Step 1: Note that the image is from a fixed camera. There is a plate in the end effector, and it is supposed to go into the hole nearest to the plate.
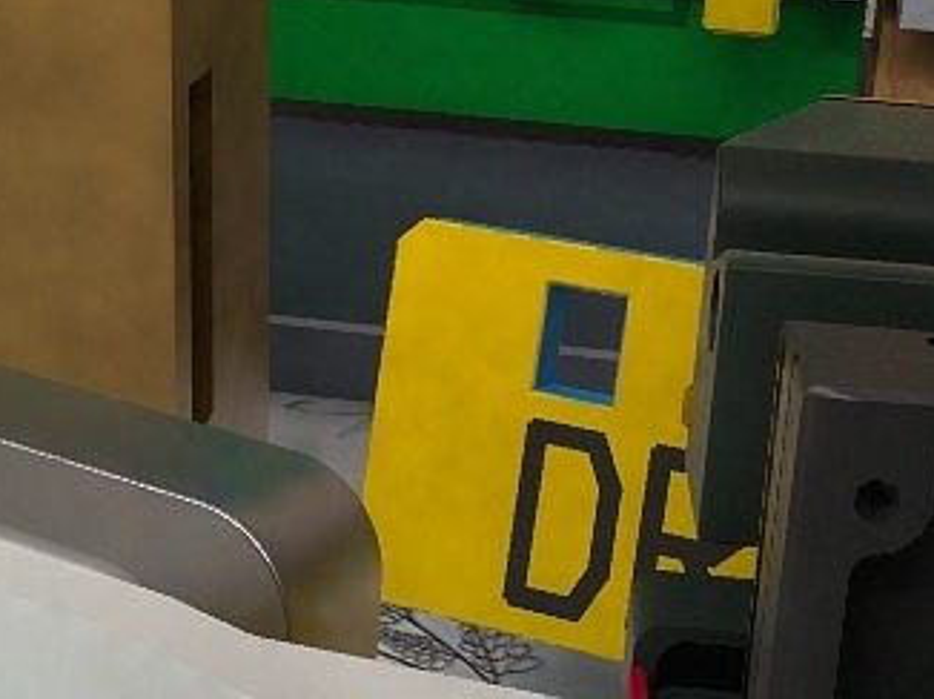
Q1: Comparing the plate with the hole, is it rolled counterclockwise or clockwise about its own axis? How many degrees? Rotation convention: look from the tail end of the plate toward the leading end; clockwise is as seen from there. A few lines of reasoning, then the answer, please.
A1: Across its leading end, its midline runs from (361, 575) to (410, 226)
Matched to the hole, that would run from (386, 555) to (385, 237)
So it's rolled about 19° clockwise
Answer: clockwise, 19°

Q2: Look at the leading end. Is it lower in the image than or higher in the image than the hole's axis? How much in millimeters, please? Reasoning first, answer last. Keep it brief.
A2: Leading end at (386, 401), hole at (201, 258)
Gap along the axis ≈ 24.1 mm
Pushed straight in, it lands at (193, 375)
Its miss has a component of 116.7 px down in the image
Scale that way ≈ 8.34 px/mm
Offset = 116.7 / 8.34 = 14.0 mm
Answer: lower, 14.0 mm

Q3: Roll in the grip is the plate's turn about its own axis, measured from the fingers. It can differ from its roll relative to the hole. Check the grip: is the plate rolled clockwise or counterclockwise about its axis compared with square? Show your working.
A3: Across its leading end, its midline runs from (361, 575) to (410, 226)
Square in the fingers, that would run from (376, 565) to (396, 230)
So it's rolled about 11° clockwise
Answer: clockwise

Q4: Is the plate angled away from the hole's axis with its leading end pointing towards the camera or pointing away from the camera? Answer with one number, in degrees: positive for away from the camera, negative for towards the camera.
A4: 11

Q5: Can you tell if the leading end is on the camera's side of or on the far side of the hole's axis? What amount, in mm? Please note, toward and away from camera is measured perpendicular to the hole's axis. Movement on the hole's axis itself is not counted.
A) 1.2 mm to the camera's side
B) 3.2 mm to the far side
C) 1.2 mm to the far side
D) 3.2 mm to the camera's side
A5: B

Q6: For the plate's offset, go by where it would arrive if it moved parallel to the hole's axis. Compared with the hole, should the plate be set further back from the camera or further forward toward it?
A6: Further forward

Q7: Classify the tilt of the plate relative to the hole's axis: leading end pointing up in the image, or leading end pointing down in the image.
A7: up

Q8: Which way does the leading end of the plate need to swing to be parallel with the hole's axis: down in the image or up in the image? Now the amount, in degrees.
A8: down, 4°

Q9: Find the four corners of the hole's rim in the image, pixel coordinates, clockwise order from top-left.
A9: (188, 87), (211, 66), (213, 414), (192, 443)

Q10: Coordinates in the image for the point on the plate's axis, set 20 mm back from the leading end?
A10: (542, 434)

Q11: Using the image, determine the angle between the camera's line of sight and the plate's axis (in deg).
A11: 67°

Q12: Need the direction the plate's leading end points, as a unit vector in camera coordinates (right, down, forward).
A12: [-0.92, -0.14, 0.36]
